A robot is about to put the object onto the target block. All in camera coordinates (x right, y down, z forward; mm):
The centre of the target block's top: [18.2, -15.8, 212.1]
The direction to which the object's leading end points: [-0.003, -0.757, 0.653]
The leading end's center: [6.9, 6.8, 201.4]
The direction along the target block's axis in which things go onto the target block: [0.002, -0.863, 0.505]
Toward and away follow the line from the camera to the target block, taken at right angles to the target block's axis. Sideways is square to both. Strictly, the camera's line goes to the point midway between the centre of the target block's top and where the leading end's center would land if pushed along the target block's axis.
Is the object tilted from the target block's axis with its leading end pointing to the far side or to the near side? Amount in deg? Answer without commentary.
far side, 10°
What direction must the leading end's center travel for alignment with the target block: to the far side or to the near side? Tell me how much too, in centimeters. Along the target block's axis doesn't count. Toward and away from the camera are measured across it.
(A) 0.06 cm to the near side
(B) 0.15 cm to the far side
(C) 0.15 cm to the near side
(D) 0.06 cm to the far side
C
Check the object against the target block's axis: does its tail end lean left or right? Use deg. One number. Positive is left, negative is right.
-1
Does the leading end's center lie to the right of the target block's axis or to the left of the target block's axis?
left
